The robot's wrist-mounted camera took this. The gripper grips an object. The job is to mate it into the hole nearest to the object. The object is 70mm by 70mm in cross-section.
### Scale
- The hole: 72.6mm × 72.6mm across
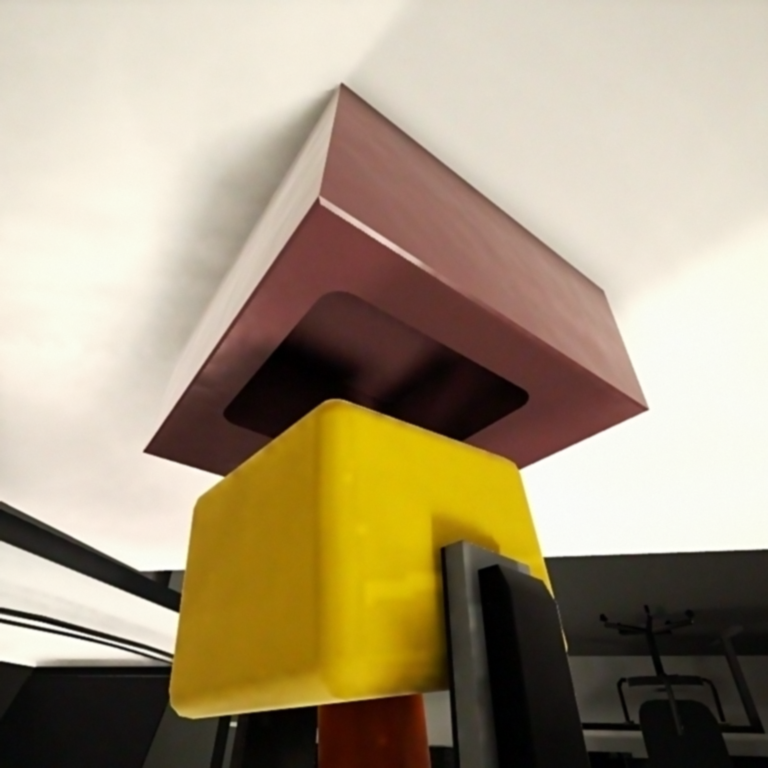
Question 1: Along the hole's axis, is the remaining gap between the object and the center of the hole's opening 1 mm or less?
No
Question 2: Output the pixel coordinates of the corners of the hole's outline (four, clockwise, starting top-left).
(332, 282), (538, 397), (392, 481), (216, 418)
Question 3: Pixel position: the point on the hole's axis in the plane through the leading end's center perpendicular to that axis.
(367, 469)
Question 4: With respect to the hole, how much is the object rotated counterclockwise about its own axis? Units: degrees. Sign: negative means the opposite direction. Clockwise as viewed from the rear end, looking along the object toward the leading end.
-5
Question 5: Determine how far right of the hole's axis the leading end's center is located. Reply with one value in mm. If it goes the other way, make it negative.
-3
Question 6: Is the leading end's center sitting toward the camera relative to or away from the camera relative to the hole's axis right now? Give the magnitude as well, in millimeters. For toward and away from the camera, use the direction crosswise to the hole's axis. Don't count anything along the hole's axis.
Away, 3 mm
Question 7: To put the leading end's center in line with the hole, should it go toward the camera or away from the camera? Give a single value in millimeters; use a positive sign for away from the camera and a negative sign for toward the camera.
-3
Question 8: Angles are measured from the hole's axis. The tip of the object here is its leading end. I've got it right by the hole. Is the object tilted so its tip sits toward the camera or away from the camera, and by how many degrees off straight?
Tip toward the camera, 4°
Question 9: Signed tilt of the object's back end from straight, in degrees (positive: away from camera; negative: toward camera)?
+4°
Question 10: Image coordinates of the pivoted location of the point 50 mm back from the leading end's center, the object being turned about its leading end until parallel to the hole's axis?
(342, 673)
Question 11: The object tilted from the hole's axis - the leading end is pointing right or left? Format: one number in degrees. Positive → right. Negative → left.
-7
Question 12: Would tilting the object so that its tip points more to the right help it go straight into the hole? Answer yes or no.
yes
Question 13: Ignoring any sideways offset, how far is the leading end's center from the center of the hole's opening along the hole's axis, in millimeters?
21 mm
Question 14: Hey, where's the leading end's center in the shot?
(356, 474)
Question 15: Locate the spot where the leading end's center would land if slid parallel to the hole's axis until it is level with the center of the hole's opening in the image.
(360, 413)
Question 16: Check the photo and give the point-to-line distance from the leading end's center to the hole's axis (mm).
5 mm
